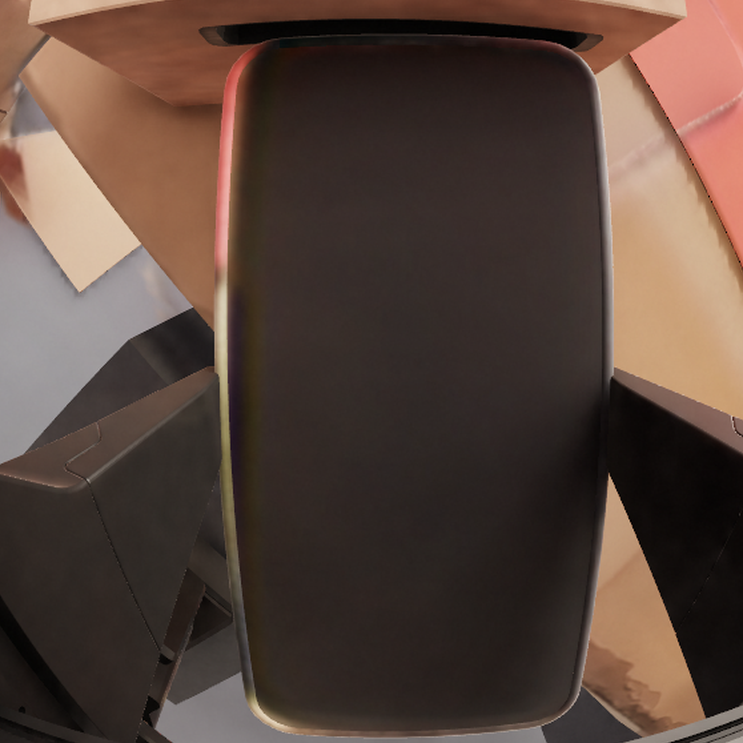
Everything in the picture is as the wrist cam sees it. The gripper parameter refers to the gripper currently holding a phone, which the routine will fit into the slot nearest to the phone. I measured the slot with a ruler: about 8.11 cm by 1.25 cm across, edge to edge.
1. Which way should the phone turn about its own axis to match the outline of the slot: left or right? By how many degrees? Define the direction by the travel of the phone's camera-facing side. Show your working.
Across its leading end, its midline runs from [259, 47] to [561, 49]
Matched to the slot, that would run from [259, 45] to [560, 51]
So it's rolled about 2° left
Answer: right, 2 degrees
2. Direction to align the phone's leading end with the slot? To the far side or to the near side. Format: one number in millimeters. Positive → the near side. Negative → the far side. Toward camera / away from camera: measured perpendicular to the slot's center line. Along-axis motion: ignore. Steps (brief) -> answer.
Leading end at [412, 42], slot at [403, 30]
Gap along the axis ≈ 2.7 mm
Pushed straight in, it lands at [412, 30]
Its miss has a component of 0.3 px to the far side
Scale that way ≈ 1.59 px/mm
Offset = 0.3 / 1.59 = 0.2 mm
Answer: 0.2
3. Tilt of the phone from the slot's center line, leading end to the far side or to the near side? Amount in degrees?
far side, 9 degrees
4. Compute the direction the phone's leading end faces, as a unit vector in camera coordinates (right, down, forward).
[-0.01, -1.00, 0.03]
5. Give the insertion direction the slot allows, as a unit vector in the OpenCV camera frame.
[0.00, -0.99, -0.13]
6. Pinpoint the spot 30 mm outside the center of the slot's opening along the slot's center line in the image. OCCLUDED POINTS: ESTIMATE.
[404, 163]
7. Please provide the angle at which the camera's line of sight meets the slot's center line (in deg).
69 degrees
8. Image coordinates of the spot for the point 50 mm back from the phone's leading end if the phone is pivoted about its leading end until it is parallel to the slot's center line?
[412, 271]
